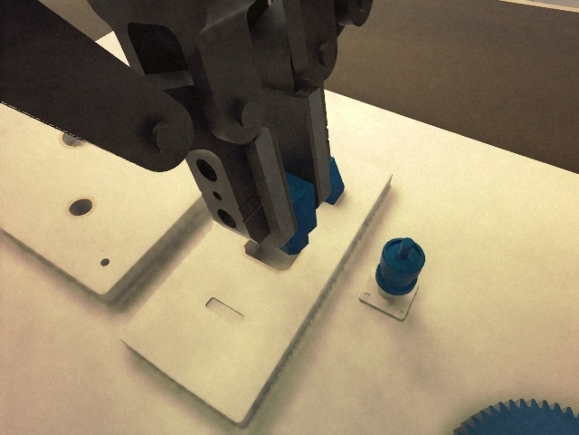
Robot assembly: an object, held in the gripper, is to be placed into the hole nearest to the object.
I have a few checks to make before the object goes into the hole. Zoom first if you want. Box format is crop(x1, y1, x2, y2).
crop(210, 200, 360, 350)
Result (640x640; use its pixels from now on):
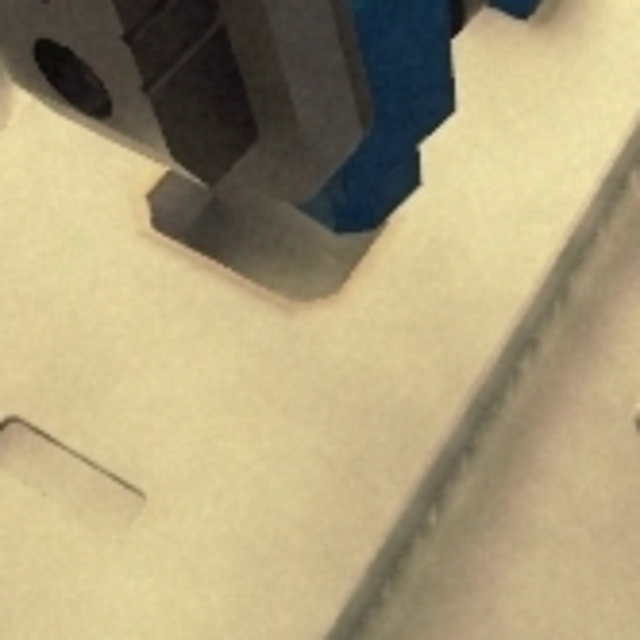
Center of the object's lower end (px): [311, 165]
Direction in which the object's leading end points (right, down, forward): [0.10, 0.67, 0.73]
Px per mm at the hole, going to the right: 11.3
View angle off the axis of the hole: 33 deg
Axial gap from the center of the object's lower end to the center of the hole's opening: 16 mm
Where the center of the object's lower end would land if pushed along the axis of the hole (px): [318, 267]

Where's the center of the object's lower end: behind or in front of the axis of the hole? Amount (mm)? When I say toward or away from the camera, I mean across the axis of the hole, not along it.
In front, 6 mm

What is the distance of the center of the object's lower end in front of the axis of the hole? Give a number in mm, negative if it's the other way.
6

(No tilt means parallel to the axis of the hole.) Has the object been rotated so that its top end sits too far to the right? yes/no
no

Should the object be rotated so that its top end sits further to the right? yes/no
yes

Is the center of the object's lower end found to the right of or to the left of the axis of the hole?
Right

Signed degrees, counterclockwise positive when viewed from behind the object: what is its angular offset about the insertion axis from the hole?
-11

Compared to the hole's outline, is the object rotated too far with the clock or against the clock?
with
